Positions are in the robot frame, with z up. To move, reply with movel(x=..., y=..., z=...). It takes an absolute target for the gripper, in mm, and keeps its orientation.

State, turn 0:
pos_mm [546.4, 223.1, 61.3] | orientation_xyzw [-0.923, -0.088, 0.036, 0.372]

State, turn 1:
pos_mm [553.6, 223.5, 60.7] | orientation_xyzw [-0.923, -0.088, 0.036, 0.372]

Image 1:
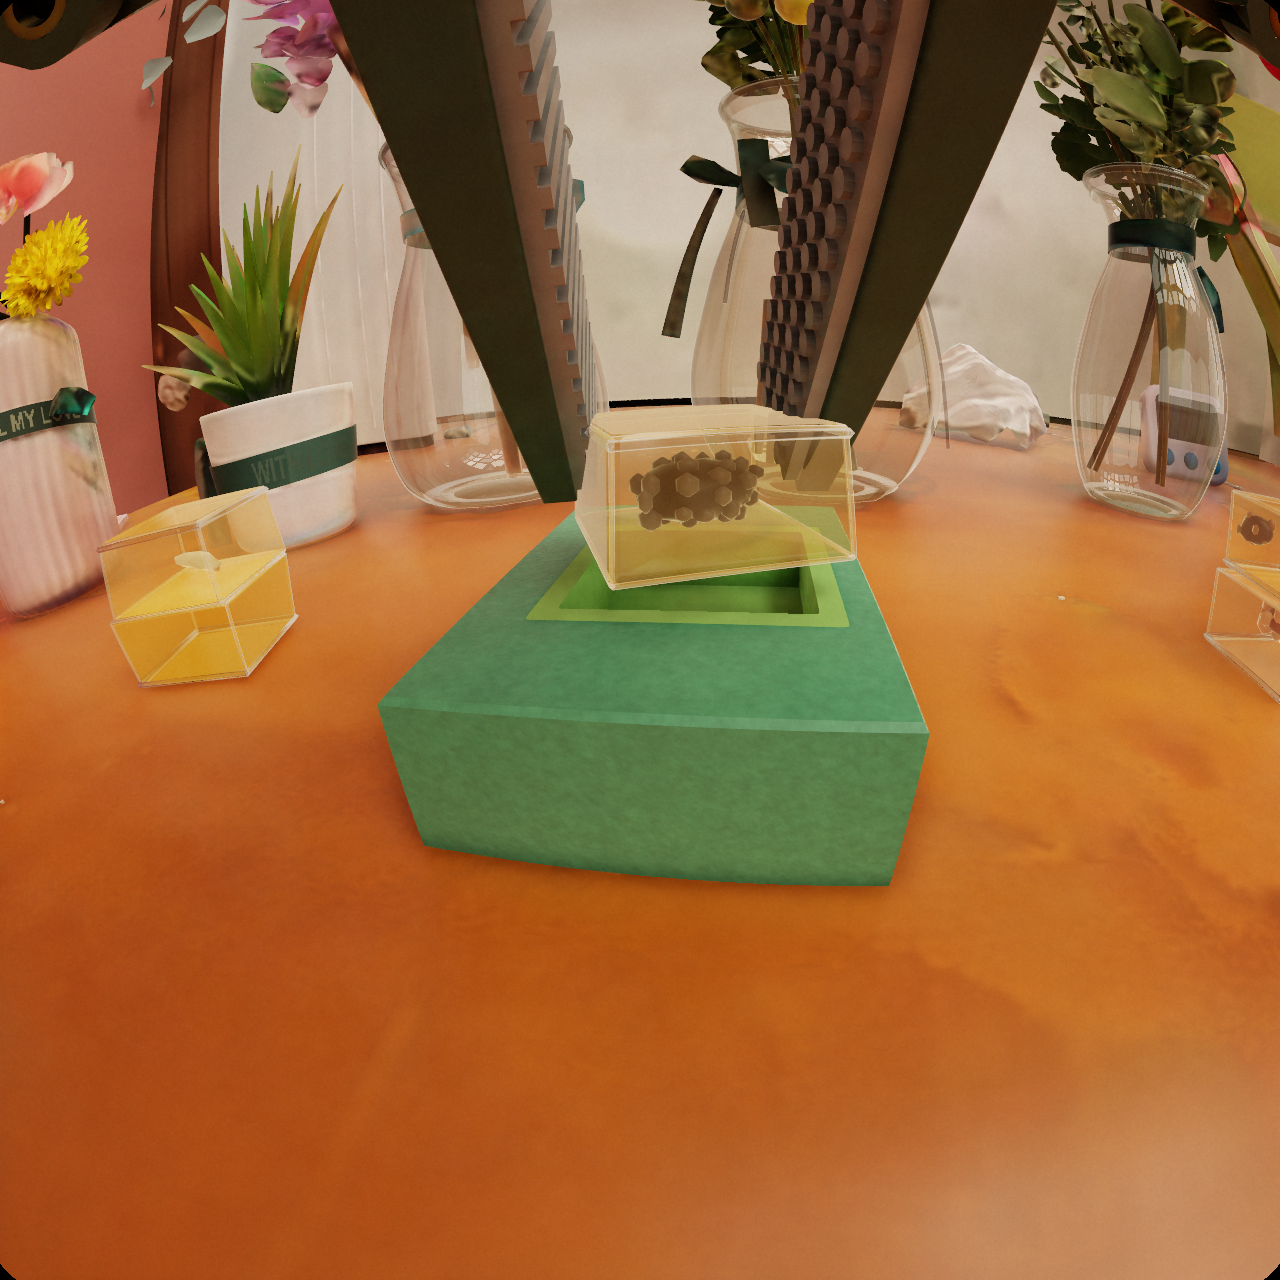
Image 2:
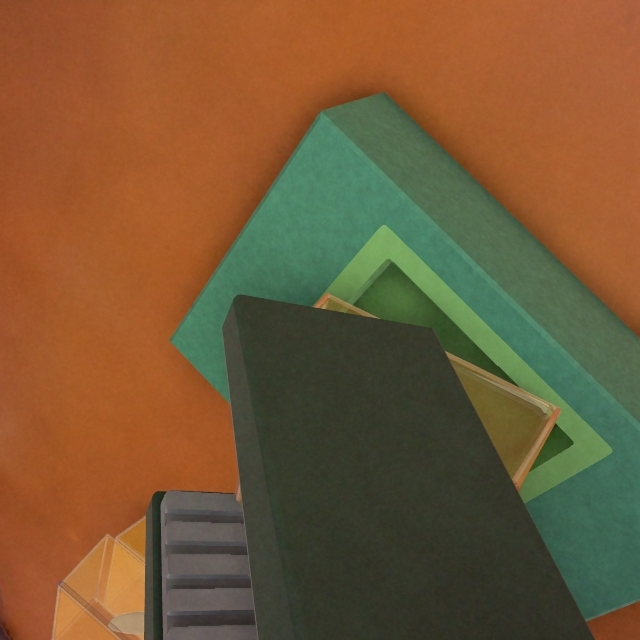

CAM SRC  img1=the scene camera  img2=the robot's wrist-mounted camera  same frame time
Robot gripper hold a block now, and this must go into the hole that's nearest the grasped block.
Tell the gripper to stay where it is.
movel(x=553.6, y=223.5, z=60.7)

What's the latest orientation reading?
[-0.923, -0.088, 0.036, 0.372]
